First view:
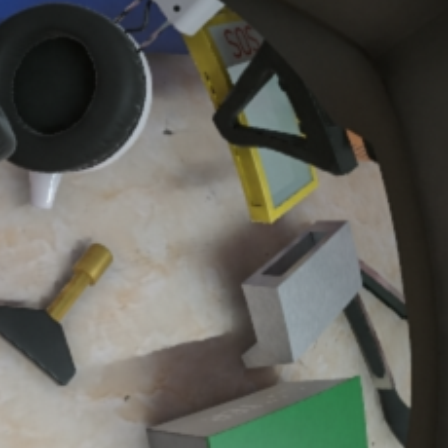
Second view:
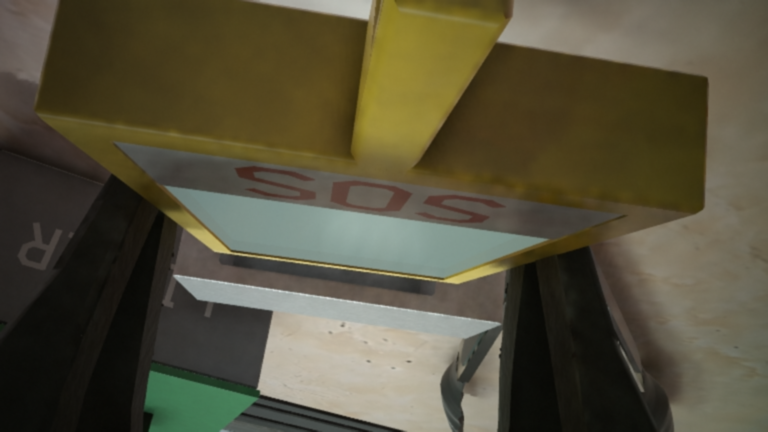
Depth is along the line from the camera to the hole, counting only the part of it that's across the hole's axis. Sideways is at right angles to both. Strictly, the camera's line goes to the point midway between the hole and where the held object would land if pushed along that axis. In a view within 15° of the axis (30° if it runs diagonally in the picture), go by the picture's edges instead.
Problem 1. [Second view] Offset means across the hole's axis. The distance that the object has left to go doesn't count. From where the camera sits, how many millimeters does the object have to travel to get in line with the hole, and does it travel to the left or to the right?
1.5 mm, to the left

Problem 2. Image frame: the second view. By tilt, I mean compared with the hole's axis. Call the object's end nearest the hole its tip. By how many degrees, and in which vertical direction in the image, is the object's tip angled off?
6° up

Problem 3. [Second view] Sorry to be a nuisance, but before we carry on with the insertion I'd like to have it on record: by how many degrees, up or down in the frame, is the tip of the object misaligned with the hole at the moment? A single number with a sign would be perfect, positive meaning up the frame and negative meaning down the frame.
+6°

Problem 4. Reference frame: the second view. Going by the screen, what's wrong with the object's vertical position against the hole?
It's low

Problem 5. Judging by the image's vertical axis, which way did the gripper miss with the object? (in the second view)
Down
